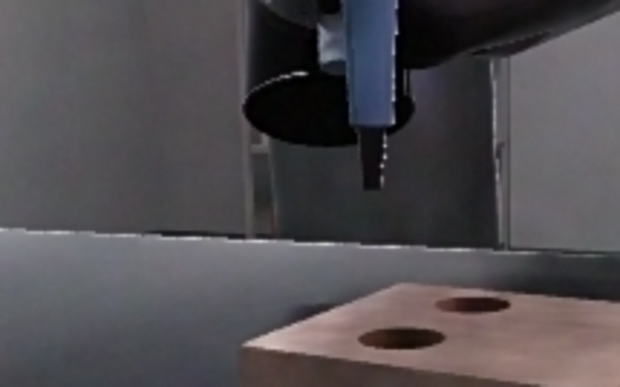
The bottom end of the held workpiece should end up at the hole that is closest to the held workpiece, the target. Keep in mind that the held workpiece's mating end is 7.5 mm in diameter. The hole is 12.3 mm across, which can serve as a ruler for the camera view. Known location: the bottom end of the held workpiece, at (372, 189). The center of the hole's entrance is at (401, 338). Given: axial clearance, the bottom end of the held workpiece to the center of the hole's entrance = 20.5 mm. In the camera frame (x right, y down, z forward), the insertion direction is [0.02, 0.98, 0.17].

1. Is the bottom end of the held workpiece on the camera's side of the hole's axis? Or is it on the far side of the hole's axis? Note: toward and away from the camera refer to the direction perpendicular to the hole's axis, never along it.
far side
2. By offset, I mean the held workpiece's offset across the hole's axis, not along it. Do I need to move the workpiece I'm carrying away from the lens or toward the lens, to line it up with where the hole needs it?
I need to move it toward the lens.
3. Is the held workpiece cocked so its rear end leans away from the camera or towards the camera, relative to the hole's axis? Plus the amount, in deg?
away, 1 degree
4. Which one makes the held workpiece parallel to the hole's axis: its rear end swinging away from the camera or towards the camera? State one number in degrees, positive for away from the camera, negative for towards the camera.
-1
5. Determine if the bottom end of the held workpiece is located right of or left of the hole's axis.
left
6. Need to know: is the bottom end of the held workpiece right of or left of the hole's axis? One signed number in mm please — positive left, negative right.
4
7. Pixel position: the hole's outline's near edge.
(402, 349)
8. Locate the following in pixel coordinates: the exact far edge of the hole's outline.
(401, 327)
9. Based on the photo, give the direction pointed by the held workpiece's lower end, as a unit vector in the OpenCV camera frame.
[0.01, 0.99, 0.15]
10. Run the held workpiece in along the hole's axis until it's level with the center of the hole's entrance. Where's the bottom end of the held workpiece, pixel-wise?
(376, 334)
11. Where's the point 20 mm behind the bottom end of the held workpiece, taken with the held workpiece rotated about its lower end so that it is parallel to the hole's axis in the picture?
(368, 40)
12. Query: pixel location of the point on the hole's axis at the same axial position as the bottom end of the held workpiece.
(398, 190)
